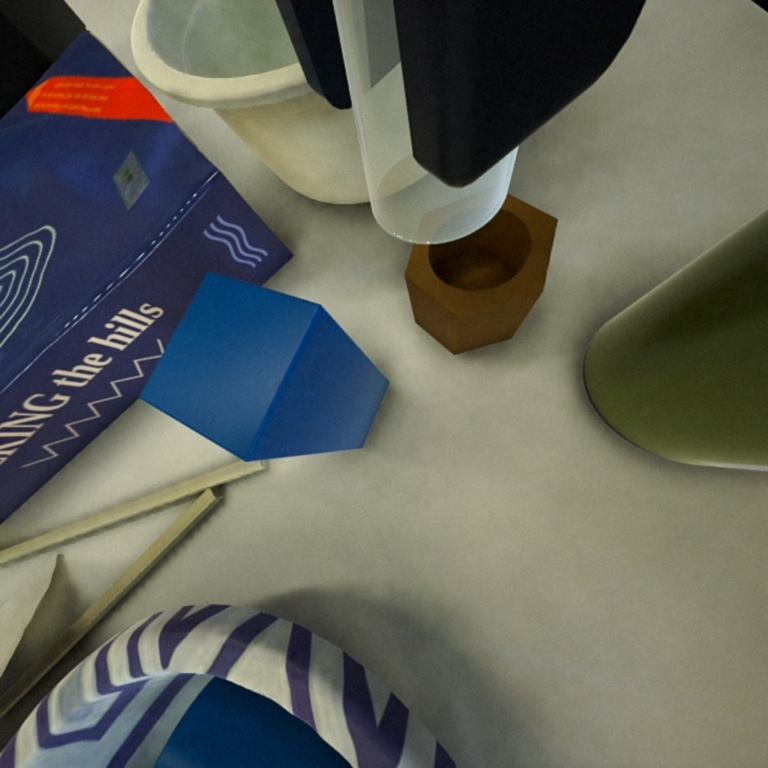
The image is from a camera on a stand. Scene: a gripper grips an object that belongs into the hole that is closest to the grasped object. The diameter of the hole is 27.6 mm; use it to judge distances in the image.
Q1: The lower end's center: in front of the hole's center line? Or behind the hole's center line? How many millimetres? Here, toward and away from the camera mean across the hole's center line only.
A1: 10 mm in front
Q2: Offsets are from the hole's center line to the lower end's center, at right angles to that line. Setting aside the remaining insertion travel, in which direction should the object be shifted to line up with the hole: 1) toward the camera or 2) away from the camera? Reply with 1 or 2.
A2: 2
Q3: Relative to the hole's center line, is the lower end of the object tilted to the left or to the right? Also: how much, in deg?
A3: 2.5° left
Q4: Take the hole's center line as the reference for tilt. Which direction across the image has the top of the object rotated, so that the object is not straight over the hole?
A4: Right
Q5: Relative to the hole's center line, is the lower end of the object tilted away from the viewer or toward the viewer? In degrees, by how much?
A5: 2.7° toward
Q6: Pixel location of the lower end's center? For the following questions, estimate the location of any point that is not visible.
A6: (436, 190)
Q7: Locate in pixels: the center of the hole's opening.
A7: (477, 247)
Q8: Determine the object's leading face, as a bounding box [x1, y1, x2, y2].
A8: [371, 142, 507, 244]
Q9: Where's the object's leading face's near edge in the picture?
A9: (429, 244)
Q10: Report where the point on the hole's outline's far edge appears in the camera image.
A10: (480, 207)
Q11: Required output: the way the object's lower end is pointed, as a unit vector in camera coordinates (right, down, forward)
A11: [0.18, 0.27, 0.95]
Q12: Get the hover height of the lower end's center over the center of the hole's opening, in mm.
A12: 26
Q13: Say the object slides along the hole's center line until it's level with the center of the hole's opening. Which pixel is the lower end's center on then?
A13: (438, 280)
